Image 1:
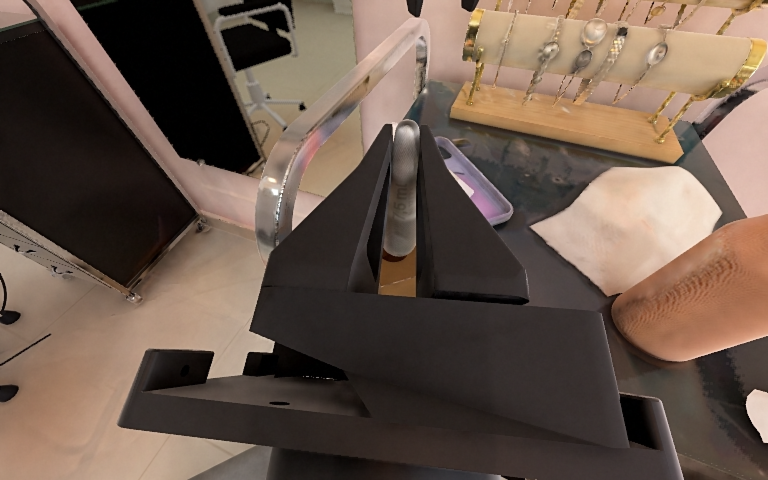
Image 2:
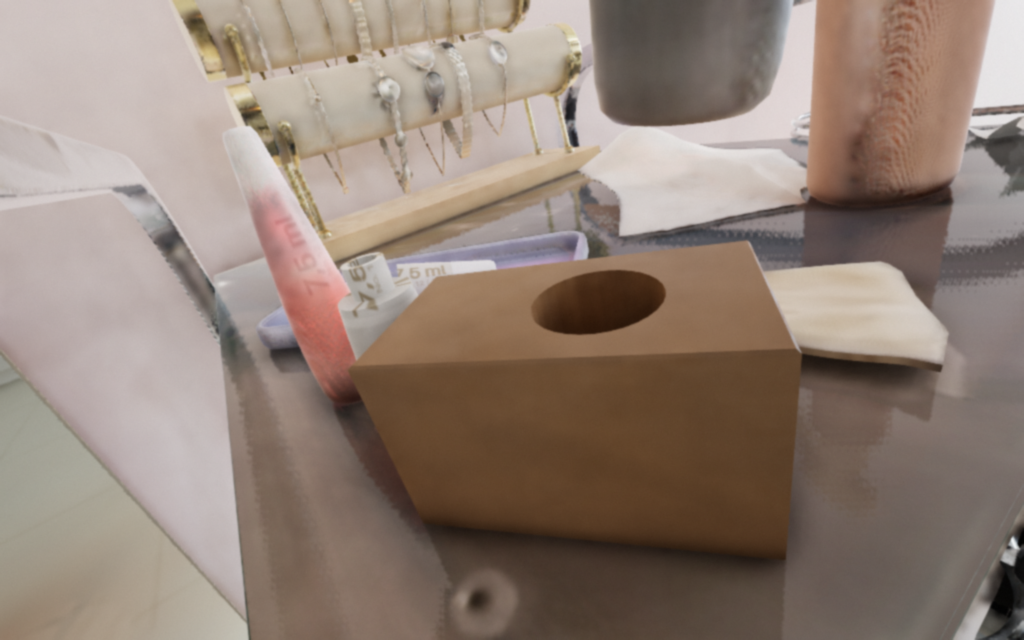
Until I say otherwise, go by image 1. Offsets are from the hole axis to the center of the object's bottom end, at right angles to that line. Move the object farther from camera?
Yes
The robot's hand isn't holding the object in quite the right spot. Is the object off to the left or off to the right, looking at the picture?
It's off to the right.
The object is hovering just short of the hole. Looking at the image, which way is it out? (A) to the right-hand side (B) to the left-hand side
A
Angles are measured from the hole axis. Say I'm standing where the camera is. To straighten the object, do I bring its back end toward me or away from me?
Away
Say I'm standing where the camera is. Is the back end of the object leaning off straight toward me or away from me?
Toward
